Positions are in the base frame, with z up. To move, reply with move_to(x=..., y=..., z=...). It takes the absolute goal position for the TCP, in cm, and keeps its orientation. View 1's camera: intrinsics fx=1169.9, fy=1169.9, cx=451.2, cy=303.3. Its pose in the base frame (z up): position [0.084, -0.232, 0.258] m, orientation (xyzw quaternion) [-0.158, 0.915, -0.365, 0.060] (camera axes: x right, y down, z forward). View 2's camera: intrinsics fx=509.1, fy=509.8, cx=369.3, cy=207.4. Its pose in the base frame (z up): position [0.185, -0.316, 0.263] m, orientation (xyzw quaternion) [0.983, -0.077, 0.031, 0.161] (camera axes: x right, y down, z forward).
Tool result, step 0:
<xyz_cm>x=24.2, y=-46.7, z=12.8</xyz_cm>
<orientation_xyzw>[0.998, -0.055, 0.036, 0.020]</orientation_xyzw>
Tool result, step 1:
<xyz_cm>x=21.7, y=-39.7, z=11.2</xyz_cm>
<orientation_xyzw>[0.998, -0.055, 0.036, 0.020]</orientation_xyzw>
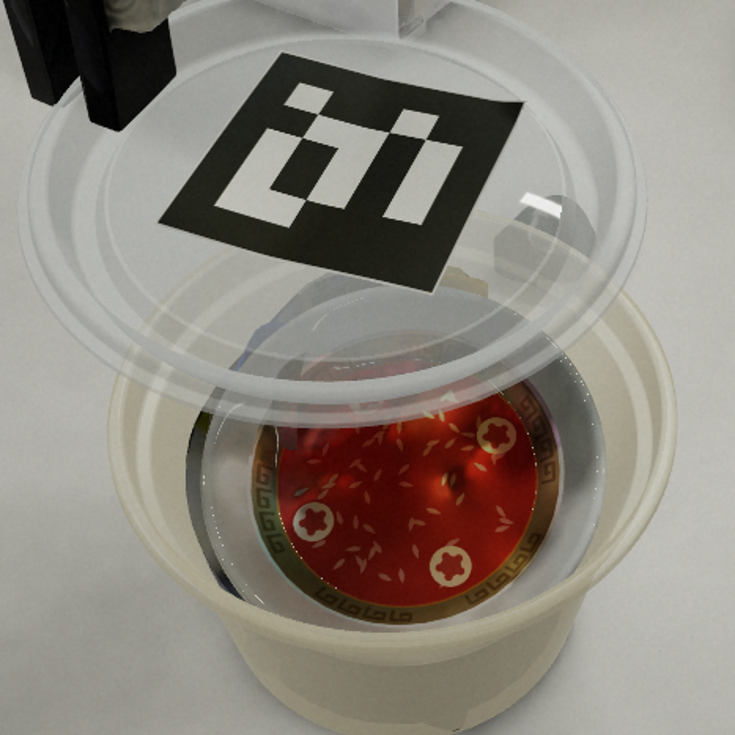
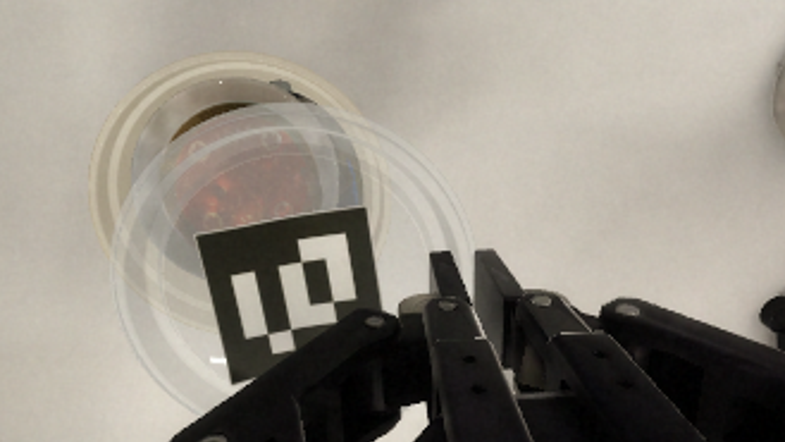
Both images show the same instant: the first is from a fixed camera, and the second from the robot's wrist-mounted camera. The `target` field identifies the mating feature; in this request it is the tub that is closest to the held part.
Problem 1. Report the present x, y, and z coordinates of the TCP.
x=21.7, y=-39.7, z=11.2
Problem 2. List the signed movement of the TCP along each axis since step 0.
x=-2.5, y=7.0, z=-1.6
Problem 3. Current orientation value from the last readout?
[0.998, -0.055, 0.036, 0.020]
